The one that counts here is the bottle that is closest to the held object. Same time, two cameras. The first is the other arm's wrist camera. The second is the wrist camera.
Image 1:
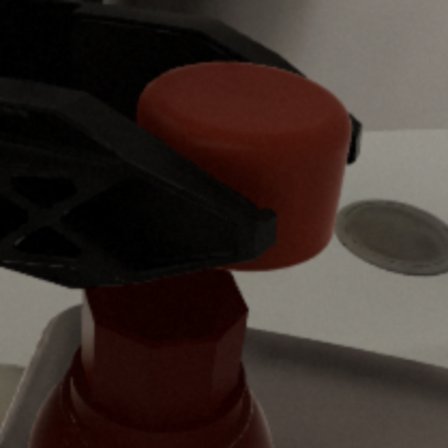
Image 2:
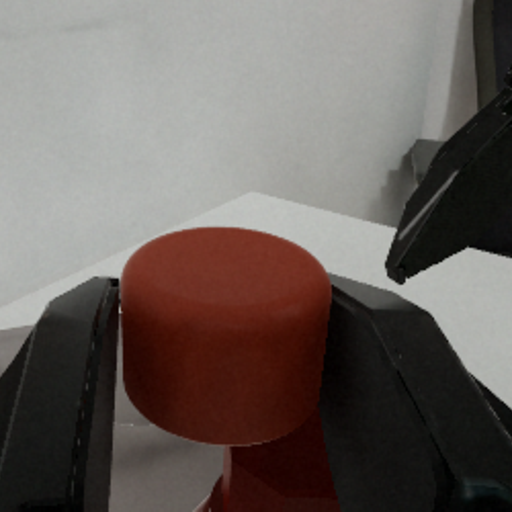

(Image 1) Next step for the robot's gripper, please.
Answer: Move the held object 8.7 mm left and 10.6 mm toward the camera. Then slide it straight on.
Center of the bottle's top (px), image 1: [166, 297]
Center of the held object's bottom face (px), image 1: [233, 216]
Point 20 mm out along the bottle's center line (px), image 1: [176, 182]
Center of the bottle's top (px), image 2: [303, 439]
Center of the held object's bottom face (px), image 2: [219, 377]
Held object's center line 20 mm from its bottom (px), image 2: [224, 264]
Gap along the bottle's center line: 8.9 mm
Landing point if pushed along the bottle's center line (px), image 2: [217, 423]
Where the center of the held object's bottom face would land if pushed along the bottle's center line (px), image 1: [227, 263]
